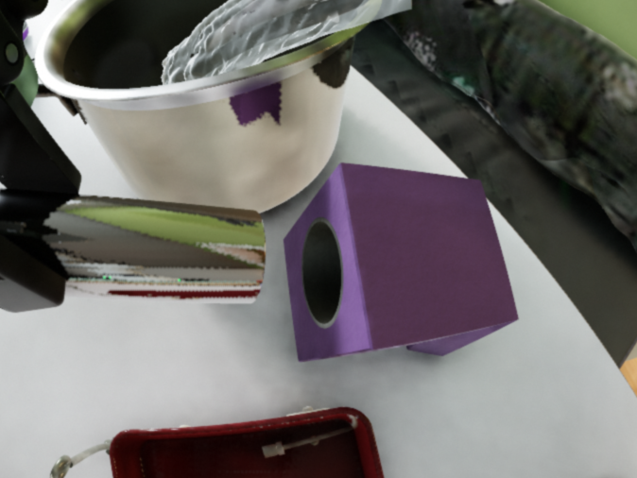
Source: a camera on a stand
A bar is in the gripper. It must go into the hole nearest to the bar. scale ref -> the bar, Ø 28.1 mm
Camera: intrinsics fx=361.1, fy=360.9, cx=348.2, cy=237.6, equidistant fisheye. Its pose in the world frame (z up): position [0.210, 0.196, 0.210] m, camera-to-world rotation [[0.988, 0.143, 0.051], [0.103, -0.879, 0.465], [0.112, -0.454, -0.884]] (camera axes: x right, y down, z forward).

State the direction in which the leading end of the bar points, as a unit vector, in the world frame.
[0.87, 0.27, -0.40]

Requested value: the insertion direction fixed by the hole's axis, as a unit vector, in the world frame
[0.91, 0.30, -0.29]

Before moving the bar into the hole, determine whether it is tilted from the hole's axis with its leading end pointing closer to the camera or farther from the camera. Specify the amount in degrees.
Farther, 6°

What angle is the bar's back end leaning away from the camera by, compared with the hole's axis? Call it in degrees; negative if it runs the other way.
-6

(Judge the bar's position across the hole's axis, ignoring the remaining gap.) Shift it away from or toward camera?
Toward

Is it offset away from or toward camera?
Away

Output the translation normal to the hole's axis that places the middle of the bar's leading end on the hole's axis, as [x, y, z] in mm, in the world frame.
[2.0, -5.8, 0.4]
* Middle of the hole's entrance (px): (319, 272)
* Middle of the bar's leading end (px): (251, 256)
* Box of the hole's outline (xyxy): [302, 221, 341, 323]
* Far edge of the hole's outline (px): (302, 272)
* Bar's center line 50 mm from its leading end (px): (84, 246)
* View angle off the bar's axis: 74°
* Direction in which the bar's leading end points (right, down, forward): [0.85, 0.07, 0.53]
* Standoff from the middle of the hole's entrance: 20.9 mm
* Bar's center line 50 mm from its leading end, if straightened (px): (87, 257)
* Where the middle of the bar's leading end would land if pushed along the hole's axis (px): (315, 255)
